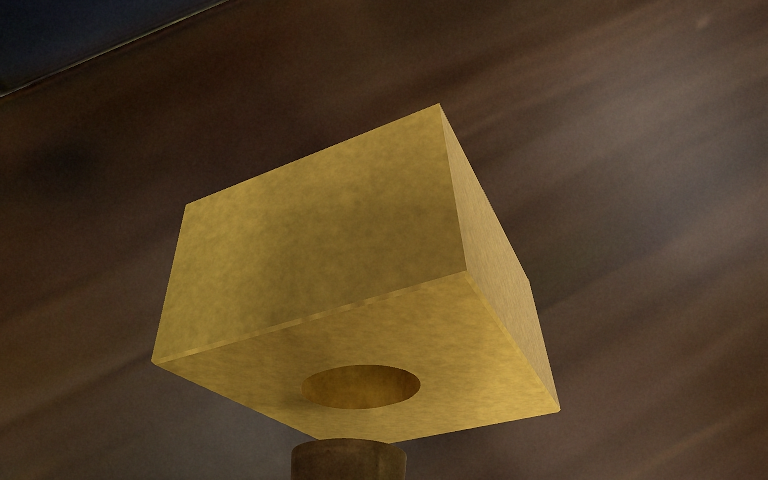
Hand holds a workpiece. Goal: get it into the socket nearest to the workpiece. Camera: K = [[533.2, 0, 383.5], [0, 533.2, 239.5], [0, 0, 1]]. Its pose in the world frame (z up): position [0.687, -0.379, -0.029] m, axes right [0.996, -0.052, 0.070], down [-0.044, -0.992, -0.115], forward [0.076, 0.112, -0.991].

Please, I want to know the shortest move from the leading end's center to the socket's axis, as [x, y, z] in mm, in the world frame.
[2.3, -0.5, -0.7]
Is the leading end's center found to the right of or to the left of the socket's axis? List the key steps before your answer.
Leading end at (349, 453), socket at (360, 388)
Gap along the axis ≈ 12.4 mm
Pushed straight in, it lands at (348, 387)
Its miss has a component of 11.9 px to the left
Scale that way ≈ 5.09 px/mm
Offset = 11.9 / 5.09 = 2.3 mm
Answer: Left
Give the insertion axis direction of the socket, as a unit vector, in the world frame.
[0.03, 0.87, -0.50]
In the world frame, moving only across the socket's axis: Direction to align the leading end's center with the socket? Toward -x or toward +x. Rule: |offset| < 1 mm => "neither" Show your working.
Move to the right ≈ 2.3 mm, along [1.00, -0.03, 0.01]
Move further from the camera ≈ 0.8 mm, along [0.00, -0.50, -0.87]
x: 2.3 × 1.0 + 0.8 × 0.0 = 2.3 mm
Answer: +x
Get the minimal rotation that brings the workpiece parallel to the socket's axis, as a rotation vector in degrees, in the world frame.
[0, 2, 3]
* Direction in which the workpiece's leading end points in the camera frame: [0.02, -0.81, 0.59]
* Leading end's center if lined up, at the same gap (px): (362, 454)
